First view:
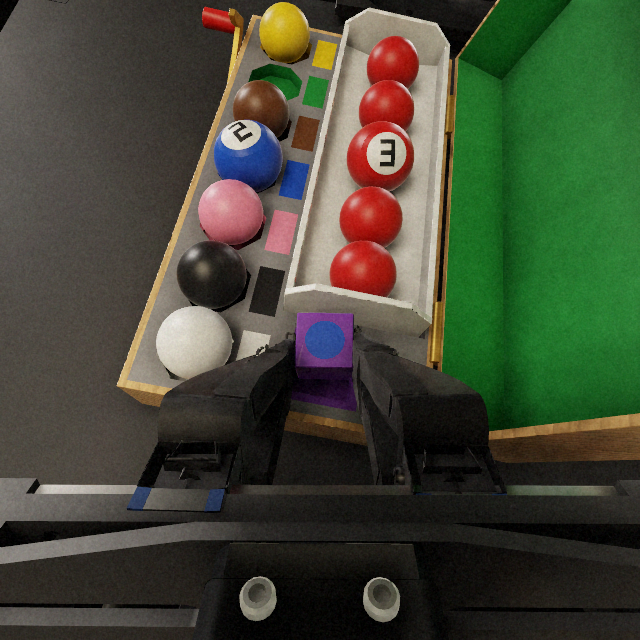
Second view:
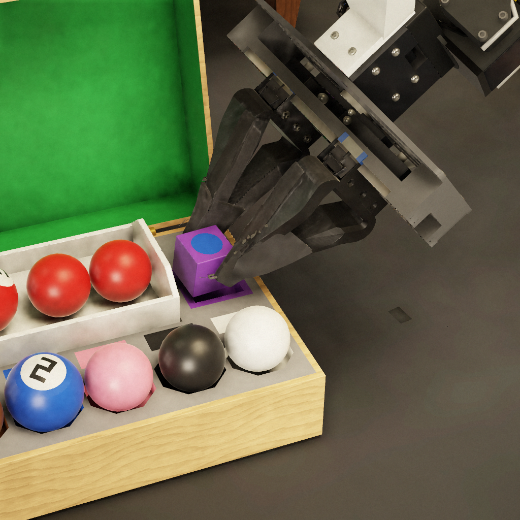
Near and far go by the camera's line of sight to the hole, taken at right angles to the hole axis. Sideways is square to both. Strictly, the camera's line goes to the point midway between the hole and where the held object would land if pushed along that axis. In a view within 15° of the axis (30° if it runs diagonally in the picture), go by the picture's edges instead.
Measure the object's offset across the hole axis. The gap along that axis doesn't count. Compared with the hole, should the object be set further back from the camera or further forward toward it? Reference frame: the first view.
Further forward

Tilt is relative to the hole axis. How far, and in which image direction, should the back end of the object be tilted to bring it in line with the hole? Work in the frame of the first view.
6° to the right

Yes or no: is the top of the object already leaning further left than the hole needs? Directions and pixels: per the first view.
yes

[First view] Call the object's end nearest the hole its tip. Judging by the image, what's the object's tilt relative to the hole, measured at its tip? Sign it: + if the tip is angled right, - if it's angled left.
6°

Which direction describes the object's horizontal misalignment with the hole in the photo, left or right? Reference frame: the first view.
Left

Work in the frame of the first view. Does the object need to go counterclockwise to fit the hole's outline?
No

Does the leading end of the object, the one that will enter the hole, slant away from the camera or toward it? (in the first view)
away

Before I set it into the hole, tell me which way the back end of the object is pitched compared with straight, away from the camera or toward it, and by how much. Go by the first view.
Toward the camera by 6°
